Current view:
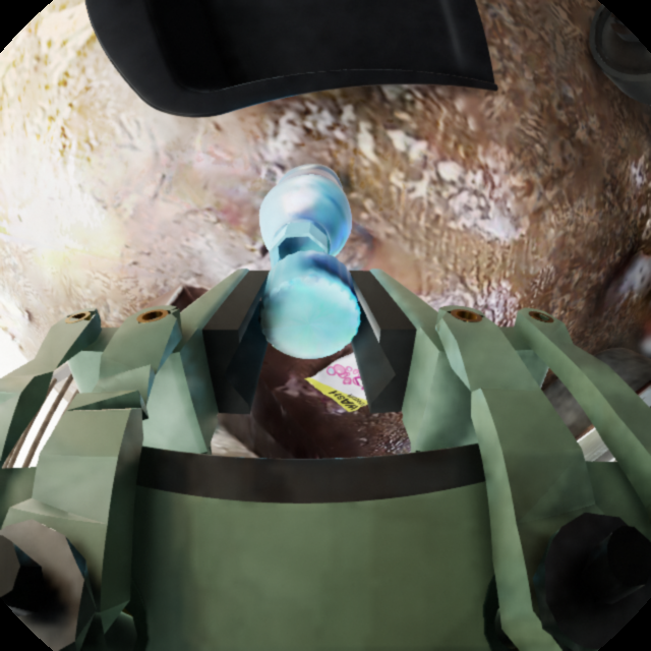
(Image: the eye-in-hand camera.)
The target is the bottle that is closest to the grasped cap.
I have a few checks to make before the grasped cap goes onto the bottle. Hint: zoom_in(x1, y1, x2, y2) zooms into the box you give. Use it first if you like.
zoom_in(260, 210, 400, 350)
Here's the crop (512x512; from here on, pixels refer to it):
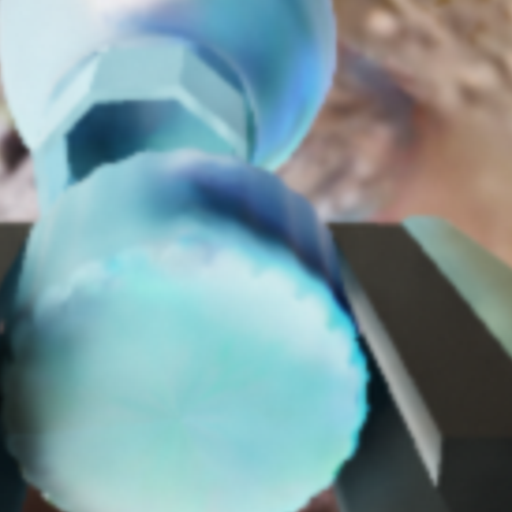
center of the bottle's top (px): (142, 187)
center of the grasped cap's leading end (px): (181, 296)
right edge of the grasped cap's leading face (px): (343, 309)
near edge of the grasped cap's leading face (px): (197, 144)
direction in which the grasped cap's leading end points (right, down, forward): [-0.05, -0.60, 0.80]
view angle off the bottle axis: 25°
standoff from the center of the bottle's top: 25.3 mm
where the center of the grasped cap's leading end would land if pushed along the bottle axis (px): (186, 188)
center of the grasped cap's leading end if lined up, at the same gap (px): (127, 294)

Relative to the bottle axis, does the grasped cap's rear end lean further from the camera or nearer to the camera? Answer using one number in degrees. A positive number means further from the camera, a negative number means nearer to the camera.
0

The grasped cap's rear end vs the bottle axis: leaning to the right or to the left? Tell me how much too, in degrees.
1° right

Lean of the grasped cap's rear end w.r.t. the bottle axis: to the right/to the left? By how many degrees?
1° right

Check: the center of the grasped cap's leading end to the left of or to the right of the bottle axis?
right
